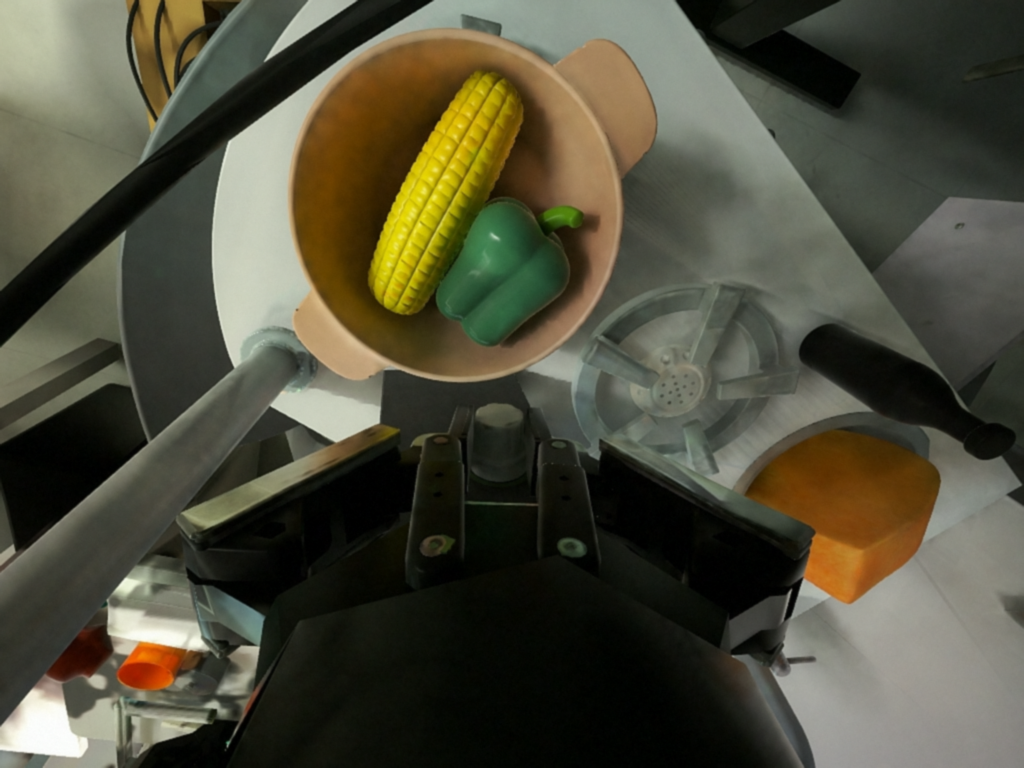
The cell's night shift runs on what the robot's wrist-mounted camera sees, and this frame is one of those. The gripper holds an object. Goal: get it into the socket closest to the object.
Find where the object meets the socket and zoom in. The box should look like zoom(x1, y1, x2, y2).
zoom(460, 420, 580, 540)
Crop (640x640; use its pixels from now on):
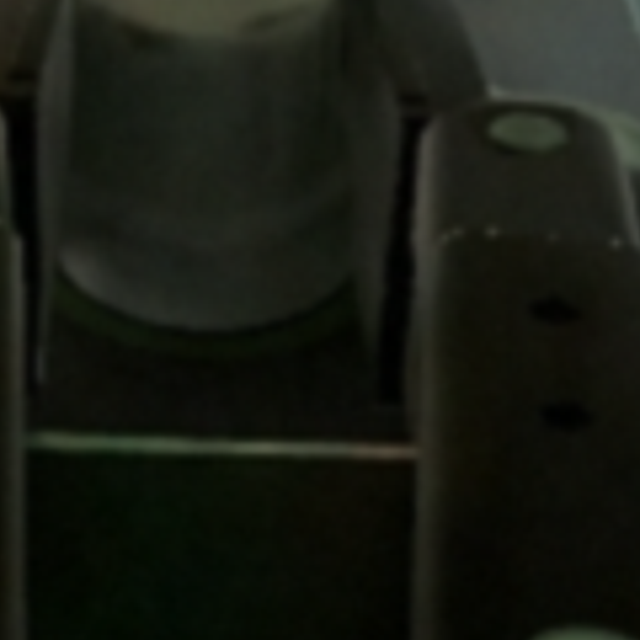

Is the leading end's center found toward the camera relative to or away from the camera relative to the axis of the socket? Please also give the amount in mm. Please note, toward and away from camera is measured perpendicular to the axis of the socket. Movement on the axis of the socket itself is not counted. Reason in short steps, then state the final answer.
Leading end at (206, 230), socket at (203, 218)
Gap along the axis ≈ 2.4 mm
Pushed straight in, it lands at (204, 255)
Its miss has a component of 36.9 px toward the camera
Scale that way ≈ 7.97 px/mm
Offset = 36.9 / 7.97 = 4.6 mm
Answer: 4.6 mm toward

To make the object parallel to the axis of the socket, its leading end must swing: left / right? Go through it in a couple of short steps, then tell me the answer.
Leading end at (206, 230)
20 mm back along its center line: (207, 17)
If it were straight, that would be at (222, 19)
The difference has a component of 15.1 px left
At about 13.37 px/mm, that's 15.1 / 13.37 = 1.1 mm
Its back end leans asin(1.1 / 20) = 3° that way, so its leading end points right
Answer: Left

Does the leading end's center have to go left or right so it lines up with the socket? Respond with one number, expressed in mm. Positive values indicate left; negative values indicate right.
0.3

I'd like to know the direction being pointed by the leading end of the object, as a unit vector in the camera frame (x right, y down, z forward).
[-0.02, 0.89, 0.46]

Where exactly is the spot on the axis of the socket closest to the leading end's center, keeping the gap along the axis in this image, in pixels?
(205, 194)
